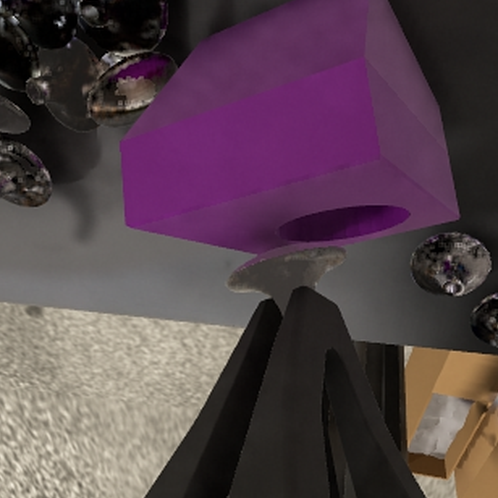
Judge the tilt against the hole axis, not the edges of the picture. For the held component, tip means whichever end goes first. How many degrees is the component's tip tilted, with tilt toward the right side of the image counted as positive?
-7°
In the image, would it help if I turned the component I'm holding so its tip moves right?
Yes
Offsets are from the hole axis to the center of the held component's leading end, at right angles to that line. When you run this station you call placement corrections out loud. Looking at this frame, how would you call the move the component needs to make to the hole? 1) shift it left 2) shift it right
2
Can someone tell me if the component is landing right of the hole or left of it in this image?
It's landing left of it.
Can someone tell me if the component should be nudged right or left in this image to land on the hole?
It should be nudged right.
